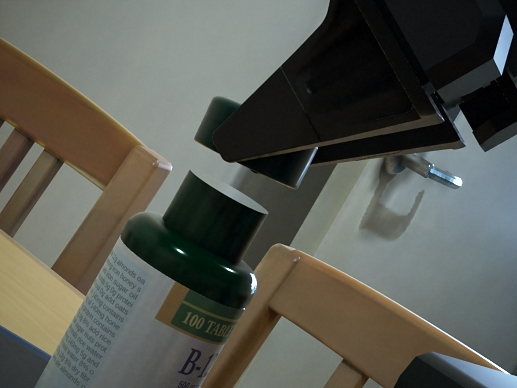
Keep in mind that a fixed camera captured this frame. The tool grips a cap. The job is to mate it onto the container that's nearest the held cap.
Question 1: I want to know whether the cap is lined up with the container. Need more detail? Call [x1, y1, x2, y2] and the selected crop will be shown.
[150, 80, 350, 280]
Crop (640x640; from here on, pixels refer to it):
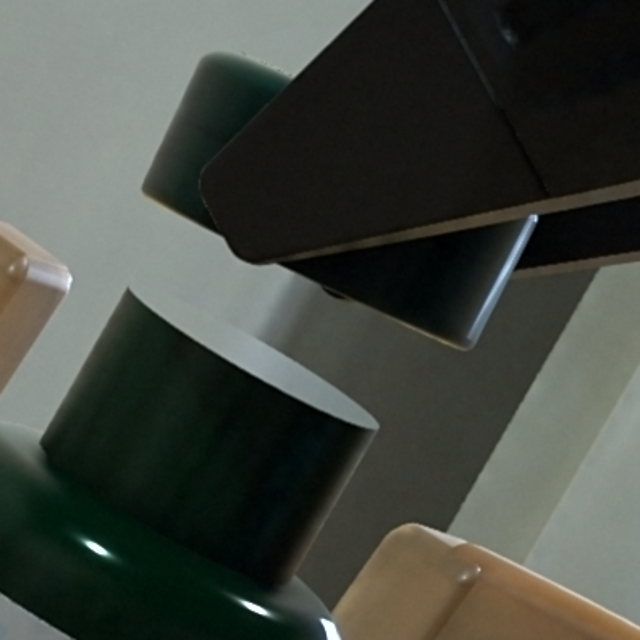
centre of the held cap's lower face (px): [304, 273]
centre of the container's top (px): [254, 355]
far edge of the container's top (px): [262, 341]
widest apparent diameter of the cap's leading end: 368 px
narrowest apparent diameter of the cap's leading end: 8 px
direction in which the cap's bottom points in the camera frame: [-0.44, 0.90, 0.03]
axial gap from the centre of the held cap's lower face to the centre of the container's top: 10.4 mm
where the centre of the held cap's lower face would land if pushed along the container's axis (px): [256, 357]
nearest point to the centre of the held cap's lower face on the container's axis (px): [302, 271]

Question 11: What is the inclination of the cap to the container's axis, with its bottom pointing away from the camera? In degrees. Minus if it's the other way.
-4

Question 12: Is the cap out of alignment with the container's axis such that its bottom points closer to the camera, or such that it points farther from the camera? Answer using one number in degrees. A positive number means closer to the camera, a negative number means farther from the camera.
4

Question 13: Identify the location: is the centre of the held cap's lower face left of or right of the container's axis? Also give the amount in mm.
right, 0.3 mm
